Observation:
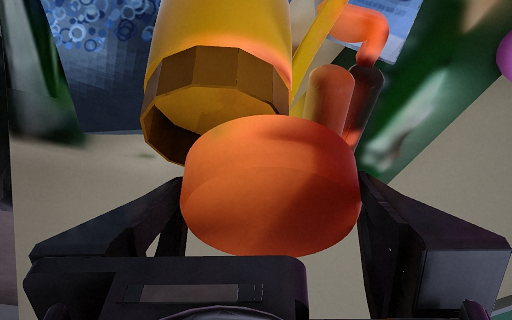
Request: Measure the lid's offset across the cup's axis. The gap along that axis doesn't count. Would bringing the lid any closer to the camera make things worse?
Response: No

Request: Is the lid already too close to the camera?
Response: No

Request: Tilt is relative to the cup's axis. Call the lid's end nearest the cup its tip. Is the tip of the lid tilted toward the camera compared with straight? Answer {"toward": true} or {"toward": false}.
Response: {"toward": false}

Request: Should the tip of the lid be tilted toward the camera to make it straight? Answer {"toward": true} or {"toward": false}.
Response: {"toward": true}

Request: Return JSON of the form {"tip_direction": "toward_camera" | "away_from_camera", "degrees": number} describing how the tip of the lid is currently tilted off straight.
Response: {"tip_direction": "away_from_camera", "degrees": 5}

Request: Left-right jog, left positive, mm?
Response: 24 mm
